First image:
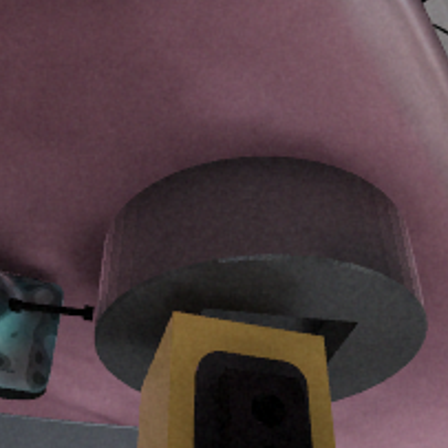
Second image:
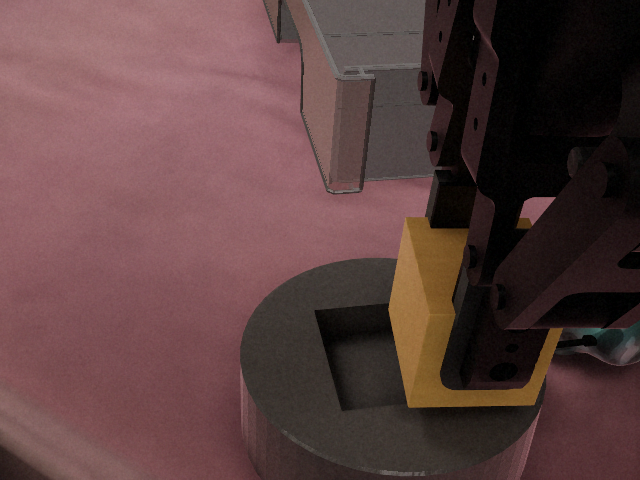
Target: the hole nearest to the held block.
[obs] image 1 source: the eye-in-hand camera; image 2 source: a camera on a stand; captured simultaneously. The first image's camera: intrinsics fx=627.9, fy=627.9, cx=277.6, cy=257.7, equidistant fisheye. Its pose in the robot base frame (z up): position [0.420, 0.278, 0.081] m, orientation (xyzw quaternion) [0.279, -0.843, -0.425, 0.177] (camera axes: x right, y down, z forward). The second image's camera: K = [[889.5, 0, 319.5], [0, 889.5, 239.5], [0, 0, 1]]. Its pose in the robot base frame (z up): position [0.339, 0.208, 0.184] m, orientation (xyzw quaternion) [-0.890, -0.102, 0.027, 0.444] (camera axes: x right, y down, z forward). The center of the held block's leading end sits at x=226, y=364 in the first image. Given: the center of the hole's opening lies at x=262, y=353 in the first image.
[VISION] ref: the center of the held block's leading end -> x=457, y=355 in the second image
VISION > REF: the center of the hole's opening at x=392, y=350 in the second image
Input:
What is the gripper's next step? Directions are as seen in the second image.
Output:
Tilt the held block's back end 3° left and 3° to the far side, pivoting on its leading end. Turn it 6° counterclockwise, as seen from its back end. Move the held block 1.76 cm left and 0.92 cm to the far side. Then guide it straight in.
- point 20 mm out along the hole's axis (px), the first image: x=266, y=426
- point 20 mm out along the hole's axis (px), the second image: x=399, y=296
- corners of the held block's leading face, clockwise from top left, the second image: x=387, y=309, x=501, y=308, x=534, y=405, x=408, y=408
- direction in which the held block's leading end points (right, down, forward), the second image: [-0.08, 0.75, 0.65]
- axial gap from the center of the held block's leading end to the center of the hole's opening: 1.12 cm
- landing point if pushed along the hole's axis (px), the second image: x=452, y=384
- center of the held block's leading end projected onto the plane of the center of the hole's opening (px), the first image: x=225, y=320
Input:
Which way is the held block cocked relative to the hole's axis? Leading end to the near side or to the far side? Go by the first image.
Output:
far side
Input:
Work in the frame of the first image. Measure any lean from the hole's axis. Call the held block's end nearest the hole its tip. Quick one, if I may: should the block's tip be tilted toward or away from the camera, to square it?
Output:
Toward
